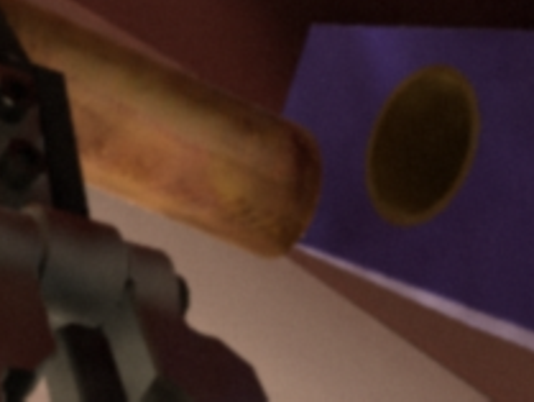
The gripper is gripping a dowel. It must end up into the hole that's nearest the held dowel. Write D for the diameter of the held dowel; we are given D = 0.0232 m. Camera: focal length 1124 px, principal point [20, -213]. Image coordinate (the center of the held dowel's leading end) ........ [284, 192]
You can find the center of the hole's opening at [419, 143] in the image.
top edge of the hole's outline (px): [444, 75]
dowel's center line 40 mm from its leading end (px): [84, 104]
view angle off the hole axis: 54°
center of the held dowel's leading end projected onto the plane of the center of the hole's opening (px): [359, 226]

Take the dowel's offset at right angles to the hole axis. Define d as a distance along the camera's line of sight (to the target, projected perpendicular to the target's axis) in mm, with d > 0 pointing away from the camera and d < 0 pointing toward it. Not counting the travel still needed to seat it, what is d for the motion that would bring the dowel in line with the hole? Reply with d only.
-7.3

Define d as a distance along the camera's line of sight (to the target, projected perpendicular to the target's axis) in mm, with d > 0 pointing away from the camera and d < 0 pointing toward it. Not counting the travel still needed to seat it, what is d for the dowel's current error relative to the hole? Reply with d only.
7.3

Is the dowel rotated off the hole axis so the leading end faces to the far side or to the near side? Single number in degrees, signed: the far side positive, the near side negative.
1

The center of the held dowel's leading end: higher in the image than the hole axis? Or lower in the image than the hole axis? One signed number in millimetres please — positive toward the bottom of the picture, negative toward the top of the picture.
17.3
